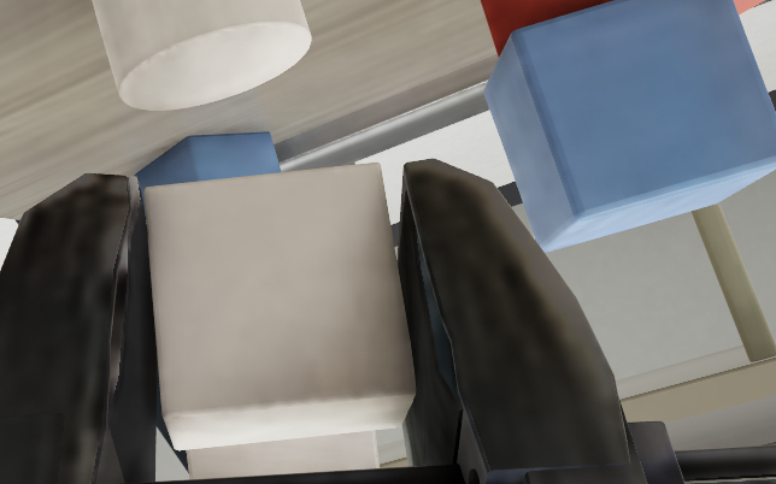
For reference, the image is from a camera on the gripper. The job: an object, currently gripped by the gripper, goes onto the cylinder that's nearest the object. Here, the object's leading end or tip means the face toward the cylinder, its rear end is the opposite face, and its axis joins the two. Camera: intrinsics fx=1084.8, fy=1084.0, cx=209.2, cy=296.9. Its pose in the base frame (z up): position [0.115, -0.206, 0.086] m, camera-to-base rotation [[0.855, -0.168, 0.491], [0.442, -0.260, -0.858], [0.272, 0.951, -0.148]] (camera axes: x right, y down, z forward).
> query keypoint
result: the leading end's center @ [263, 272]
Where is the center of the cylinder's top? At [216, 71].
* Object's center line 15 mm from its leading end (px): [275, 369]
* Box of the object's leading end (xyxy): [142, 160, 381, 350]
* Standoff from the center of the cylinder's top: 31.4 mm
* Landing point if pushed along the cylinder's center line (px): [205, 75]
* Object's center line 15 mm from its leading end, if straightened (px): [292, 371]
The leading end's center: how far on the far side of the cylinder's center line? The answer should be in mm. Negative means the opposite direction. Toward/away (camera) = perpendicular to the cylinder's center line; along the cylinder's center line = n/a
0.3
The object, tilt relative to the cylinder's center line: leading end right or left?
Right
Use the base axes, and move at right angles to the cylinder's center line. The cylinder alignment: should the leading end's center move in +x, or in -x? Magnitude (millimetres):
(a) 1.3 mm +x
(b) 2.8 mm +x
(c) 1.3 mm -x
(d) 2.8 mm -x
a
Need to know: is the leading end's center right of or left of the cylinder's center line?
Left
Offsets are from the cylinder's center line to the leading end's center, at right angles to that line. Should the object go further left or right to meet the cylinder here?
right
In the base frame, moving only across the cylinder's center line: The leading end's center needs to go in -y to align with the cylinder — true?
No
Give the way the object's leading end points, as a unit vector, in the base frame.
[0.26, -0.12, -0.96]
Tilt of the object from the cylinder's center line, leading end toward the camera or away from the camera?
Away
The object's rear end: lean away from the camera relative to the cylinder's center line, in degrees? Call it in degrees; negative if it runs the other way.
-14
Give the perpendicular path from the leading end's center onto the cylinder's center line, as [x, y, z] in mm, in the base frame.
[1.3, 1.3, 0.0]
